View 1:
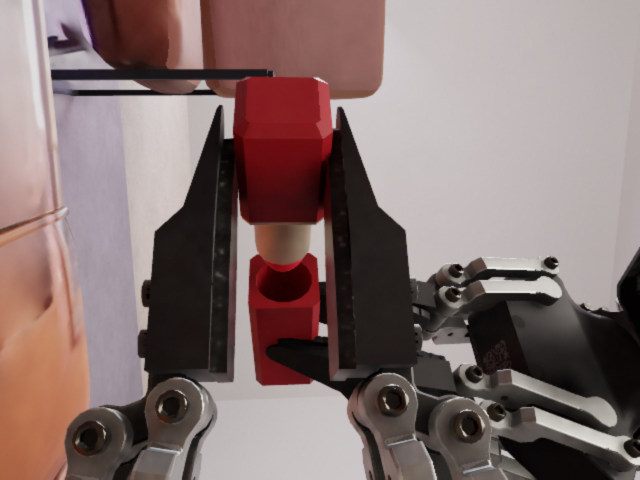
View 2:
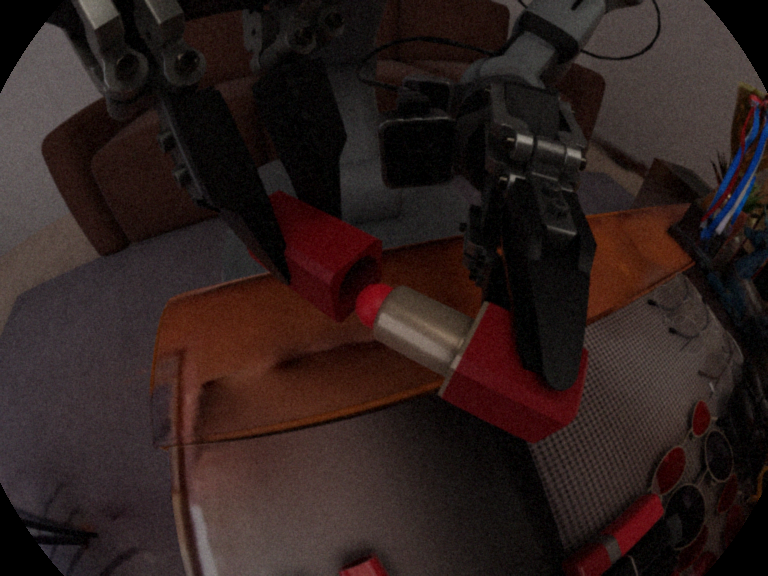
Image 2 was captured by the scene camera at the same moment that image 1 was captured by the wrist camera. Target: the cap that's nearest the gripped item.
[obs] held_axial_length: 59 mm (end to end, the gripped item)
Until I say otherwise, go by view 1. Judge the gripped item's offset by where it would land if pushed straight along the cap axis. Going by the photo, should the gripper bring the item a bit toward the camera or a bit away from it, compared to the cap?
A bit toward the camera, 3.6 mm.
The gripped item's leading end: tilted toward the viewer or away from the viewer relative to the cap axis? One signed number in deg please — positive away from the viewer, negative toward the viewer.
5
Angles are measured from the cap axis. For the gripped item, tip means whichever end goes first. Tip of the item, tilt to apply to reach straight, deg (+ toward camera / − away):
5°
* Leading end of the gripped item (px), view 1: (282, 262)
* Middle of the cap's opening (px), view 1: (283, 279)
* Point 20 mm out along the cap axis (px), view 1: (282, 232)
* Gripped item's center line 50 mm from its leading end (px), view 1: (282, 132)
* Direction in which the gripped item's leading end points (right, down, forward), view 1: [-0.05, 0.62, 0.79]
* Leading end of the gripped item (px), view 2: (360, 297)
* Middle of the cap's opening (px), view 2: (358, 282)
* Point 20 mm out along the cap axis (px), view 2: (419, 319)
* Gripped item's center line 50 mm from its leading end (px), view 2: (535, 385)
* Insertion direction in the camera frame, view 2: [-0.79, -0.48, 0.39]
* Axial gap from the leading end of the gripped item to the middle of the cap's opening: 3.7 mm
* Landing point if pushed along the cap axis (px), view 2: (350, 290)
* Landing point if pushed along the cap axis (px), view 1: (283, 270)
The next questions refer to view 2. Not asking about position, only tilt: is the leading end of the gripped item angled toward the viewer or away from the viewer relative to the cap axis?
Toward
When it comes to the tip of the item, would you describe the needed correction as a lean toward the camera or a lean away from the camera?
Away
